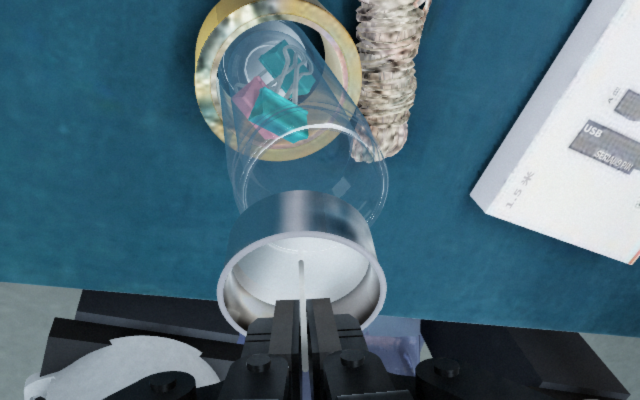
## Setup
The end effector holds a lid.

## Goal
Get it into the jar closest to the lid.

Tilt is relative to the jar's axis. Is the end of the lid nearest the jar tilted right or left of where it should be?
right

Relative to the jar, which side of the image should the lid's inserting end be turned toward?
Left

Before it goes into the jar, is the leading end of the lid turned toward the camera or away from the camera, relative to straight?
toward

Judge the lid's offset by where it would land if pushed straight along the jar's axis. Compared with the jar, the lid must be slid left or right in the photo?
Right

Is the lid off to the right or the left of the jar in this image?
The left

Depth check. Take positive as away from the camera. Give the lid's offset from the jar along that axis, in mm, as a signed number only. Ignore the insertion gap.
-5.2

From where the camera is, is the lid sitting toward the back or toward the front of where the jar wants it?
front

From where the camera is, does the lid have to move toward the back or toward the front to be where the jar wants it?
back
